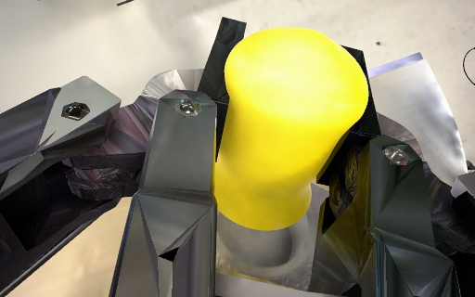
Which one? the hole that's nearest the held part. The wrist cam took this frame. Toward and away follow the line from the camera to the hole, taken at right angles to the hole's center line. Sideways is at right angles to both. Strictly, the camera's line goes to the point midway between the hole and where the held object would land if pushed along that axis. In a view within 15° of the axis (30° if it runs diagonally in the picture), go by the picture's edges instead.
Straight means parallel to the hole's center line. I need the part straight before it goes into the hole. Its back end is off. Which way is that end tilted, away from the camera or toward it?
Away from the camera.

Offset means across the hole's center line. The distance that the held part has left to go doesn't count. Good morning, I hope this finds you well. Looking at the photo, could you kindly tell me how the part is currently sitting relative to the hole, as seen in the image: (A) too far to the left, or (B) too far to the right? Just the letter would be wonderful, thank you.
A

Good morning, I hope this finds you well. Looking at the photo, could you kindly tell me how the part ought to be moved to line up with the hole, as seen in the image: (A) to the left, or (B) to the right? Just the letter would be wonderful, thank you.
B
